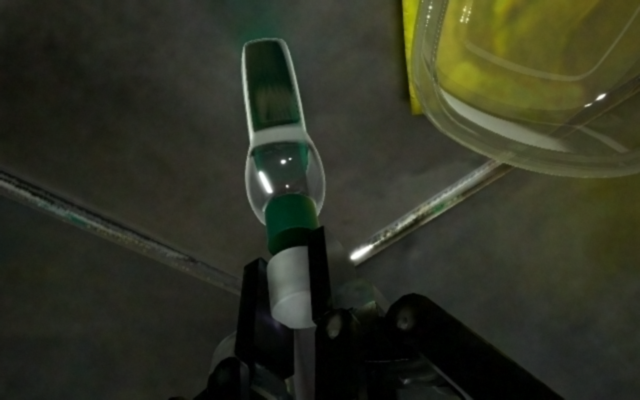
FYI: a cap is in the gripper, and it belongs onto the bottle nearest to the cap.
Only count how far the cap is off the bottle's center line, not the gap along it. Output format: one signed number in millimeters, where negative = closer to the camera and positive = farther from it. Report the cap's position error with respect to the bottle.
4.1
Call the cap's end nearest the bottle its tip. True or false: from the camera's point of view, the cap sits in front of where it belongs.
False
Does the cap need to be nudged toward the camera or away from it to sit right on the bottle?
Toward it
